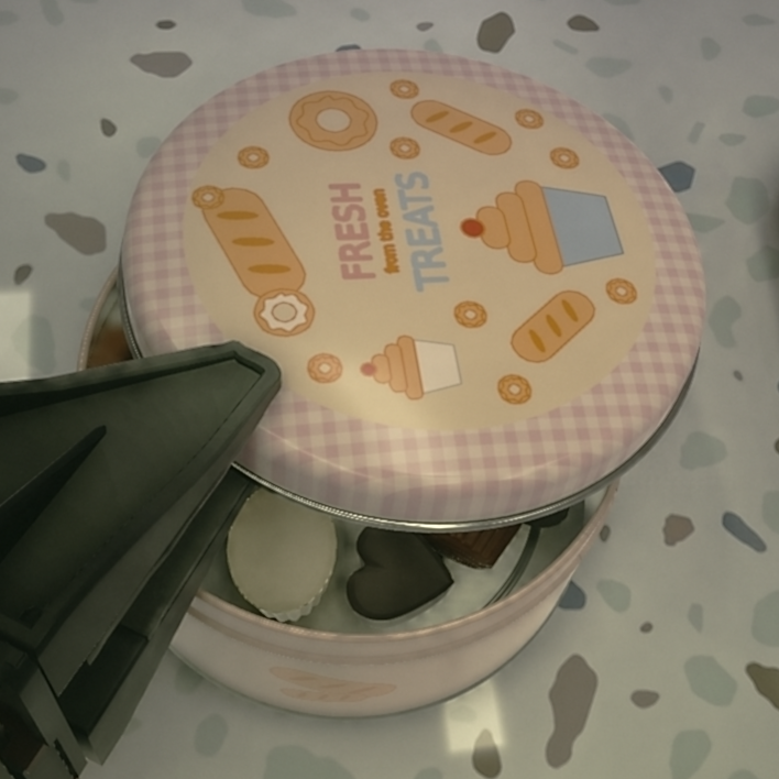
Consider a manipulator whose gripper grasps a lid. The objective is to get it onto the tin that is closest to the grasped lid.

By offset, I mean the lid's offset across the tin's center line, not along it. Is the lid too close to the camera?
No.
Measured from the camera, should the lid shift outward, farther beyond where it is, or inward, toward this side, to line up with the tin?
Inward
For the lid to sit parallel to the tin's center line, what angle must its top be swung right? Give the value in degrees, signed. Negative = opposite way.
-1
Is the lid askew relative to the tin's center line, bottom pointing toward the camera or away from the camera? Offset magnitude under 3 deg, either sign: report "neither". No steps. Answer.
Toward
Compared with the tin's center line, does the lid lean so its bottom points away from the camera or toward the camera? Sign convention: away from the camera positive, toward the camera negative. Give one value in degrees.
-7
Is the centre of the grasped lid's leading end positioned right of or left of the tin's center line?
Right
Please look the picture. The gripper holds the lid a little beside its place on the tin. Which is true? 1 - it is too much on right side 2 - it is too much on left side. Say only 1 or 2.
1
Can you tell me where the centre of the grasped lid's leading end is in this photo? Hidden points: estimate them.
(417, 277)
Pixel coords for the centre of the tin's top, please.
(361, 371)
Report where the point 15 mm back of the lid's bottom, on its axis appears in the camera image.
(424, 234)
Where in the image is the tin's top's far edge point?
(390, 153)
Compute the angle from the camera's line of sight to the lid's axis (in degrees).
41 deg
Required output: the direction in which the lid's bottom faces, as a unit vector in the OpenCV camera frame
[-0.14, 0.56, 0.82]
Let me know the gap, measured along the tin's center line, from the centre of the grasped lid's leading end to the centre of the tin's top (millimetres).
12.5 mm
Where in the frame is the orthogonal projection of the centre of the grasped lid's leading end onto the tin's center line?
(364, 344)
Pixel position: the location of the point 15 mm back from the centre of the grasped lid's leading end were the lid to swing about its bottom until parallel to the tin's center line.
(422, 240)
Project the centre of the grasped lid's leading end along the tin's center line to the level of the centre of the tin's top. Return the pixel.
(412, 305)
